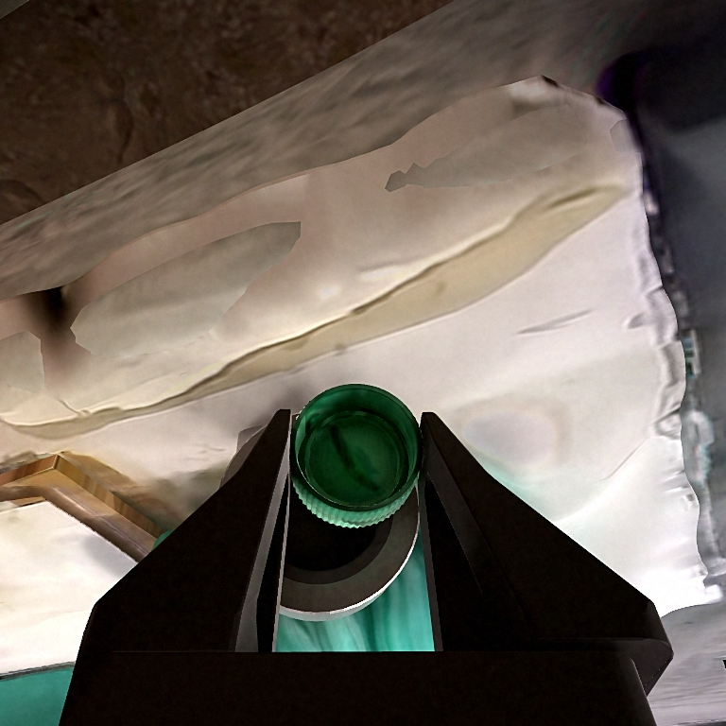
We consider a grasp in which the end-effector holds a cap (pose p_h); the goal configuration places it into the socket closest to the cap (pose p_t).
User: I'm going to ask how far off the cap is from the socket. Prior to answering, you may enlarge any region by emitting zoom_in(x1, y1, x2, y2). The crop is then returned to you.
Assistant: zoom_in(210, 380, 500, 670)
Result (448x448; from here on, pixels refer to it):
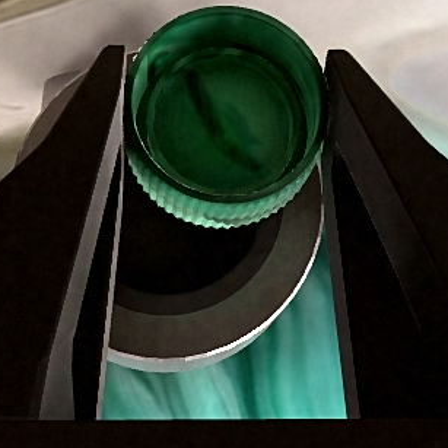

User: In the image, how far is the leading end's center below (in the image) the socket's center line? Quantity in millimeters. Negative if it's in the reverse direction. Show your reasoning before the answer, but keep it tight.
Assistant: Leading end at (220, 131), socket at (168, 194)
Gap along the axis ≈ 13.4 mm
Pushed straight in, it lands at (217, 152)
Its miss has a component of 42.2 px toward the top of the picture
Scale that way ≈ 5.73 px/mm
Offset = 42.2 / 5.73 = 7.4 mm
Answer: -7.4

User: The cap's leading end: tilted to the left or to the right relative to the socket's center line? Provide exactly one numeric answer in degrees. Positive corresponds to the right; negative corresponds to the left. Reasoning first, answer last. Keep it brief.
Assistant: Leading end at (220, 131)
10 mm back along its center line: (224, 114)
If it were straight, that would be at (224, 114)
The difference has a component of 0.5 px to the right
At about 6.48 px/mm, that's 0.5 / 6.48 = 0.1 mm
Its back end leans asin(0.1 / 10) = 1° that way, so its leading end points to the left
Answer: -1
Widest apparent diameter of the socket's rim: 195 px
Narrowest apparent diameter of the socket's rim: 191 px
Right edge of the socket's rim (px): (264, 195)
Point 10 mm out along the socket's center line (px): (168, 180)
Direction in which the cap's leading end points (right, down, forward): [-0.07, 0.41, 0.91]
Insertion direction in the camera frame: [-0.06, 0.41, 0.91]
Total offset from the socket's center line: 11.1 mm
